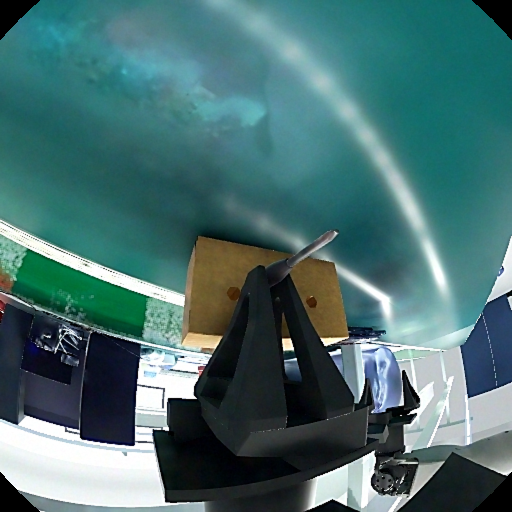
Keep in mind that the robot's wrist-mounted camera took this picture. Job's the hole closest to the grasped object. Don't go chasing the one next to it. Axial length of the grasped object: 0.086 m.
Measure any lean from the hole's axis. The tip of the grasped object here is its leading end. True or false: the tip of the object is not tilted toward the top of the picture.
False
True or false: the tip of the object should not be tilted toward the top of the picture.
True
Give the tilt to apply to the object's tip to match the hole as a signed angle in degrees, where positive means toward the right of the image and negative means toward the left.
+2.4°
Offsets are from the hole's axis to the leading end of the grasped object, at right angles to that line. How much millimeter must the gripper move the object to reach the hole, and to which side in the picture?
6 mm to the left
